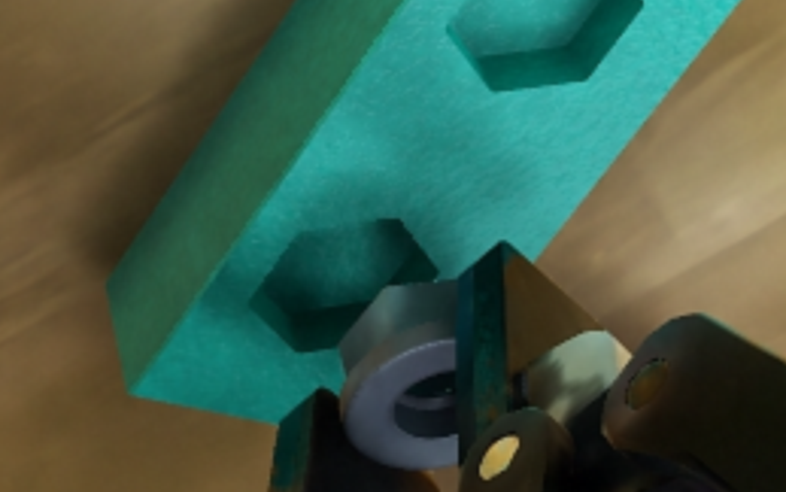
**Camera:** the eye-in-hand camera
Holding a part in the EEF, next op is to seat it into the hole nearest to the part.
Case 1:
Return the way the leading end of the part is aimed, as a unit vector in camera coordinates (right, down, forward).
[-0.22, -0.58, 0.79]
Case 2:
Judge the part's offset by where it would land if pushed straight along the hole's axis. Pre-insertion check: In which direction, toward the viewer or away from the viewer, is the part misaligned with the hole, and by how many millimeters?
Away from the viewer, 4.0 mm
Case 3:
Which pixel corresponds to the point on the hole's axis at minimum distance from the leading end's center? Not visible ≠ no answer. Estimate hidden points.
(361, 332)
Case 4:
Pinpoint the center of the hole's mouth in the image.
(345, 287)
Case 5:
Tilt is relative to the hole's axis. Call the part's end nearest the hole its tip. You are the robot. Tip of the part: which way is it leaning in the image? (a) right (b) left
a
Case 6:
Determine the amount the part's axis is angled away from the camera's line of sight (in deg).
50.2°
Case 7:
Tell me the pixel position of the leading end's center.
(421, 331)
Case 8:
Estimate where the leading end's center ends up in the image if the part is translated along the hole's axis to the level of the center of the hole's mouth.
(403, 287)
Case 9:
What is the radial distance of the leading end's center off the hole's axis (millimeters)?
8.1 mm
